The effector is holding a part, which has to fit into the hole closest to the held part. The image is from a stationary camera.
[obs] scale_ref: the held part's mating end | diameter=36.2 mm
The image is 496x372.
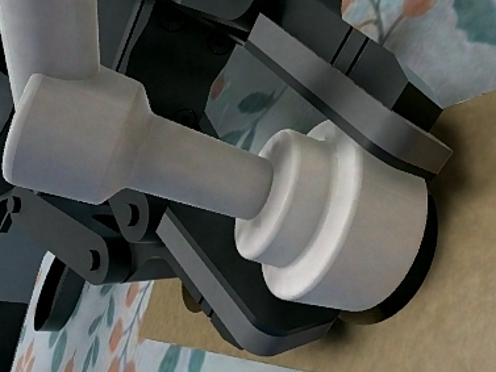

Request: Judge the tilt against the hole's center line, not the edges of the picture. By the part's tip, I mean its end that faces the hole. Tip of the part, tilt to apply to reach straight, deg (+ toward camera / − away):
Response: -9°
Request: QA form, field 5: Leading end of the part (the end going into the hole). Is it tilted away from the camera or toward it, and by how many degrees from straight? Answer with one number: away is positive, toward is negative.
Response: -9°
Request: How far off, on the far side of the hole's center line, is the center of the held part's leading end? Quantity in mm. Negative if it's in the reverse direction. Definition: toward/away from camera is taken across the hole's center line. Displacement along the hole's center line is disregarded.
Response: -2
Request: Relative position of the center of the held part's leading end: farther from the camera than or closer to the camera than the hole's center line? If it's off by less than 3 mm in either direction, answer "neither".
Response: neither
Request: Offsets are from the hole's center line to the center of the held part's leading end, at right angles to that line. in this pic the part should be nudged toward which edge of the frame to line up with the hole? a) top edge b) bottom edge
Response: b
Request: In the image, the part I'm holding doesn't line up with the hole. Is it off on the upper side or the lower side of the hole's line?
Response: upper
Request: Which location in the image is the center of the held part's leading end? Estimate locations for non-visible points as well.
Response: (370, 227)
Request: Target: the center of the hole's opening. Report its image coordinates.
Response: (369, 241)
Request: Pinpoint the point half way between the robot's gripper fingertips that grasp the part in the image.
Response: (339, 232)
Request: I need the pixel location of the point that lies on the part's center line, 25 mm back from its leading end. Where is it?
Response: (256, 189)
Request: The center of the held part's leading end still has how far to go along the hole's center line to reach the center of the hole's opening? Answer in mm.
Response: 3 mm
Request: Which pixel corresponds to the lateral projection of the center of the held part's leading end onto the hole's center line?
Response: (360, 238)
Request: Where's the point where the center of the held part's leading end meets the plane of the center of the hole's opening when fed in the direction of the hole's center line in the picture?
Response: (379, 231)
